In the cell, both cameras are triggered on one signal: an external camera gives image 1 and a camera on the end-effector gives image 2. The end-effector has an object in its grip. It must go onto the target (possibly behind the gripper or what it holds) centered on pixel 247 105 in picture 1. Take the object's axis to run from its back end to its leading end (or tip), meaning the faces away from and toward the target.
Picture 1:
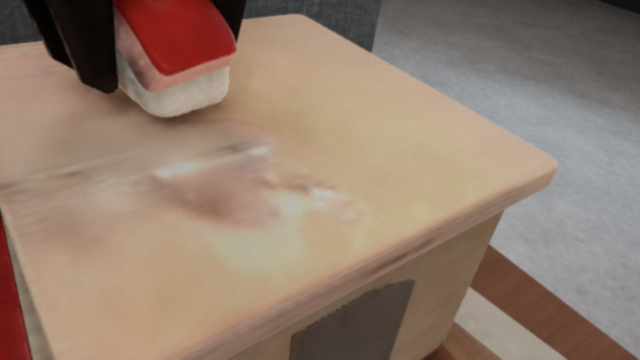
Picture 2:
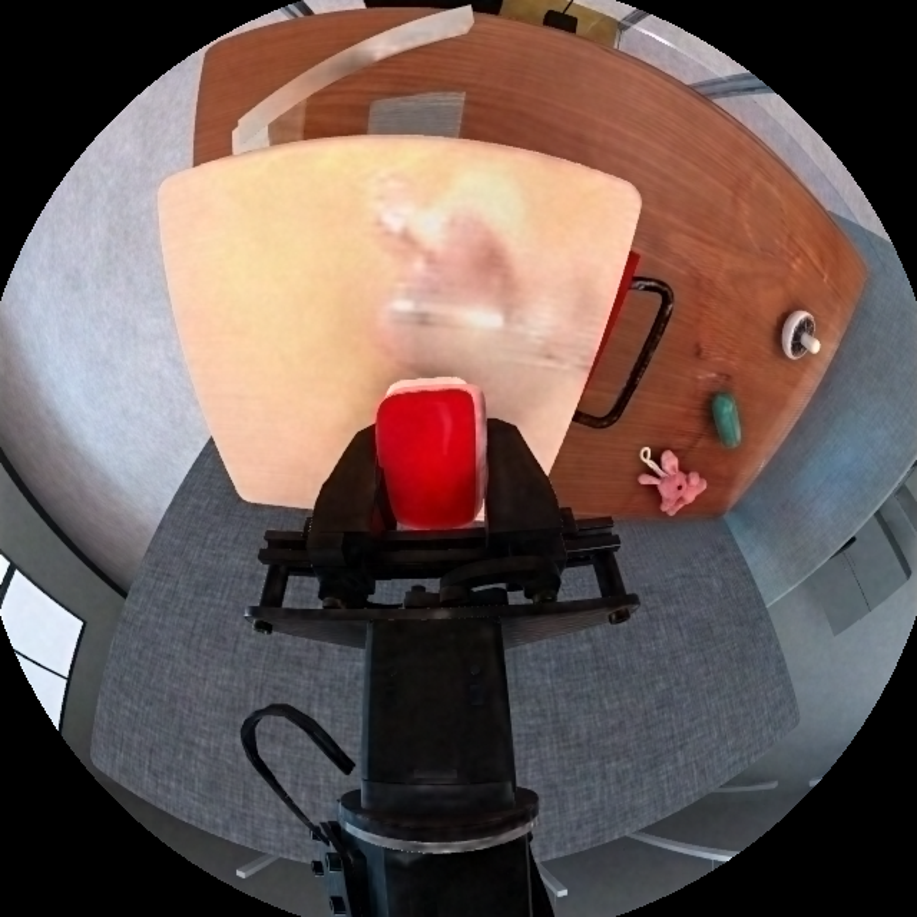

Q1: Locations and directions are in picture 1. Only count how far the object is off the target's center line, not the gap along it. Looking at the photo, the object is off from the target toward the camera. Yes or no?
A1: No
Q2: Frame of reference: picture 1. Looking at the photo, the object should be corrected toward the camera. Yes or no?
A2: Yes
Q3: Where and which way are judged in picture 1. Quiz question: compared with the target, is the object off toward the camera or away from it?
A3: Away from it
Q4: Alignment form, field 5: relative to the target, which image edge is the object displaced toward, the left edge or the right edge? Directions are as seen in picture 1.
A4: Left edge
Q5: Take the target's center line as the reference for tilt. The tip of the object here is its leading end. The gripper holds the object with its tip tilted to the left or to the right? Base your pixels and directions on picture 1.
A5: The tip is tilted to the left.
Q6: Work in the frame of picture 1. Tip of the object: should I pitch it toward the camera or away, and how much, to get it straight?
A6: Toward, 4°
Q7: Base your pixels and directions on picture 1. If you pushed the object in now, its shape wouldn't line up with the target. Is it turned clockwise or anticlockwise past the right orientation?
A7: It's turned anticlockwise past it.
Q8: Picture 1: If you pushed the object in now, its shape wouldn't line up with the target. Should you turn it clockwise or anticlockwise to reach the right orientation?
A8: Turn it clockwise.
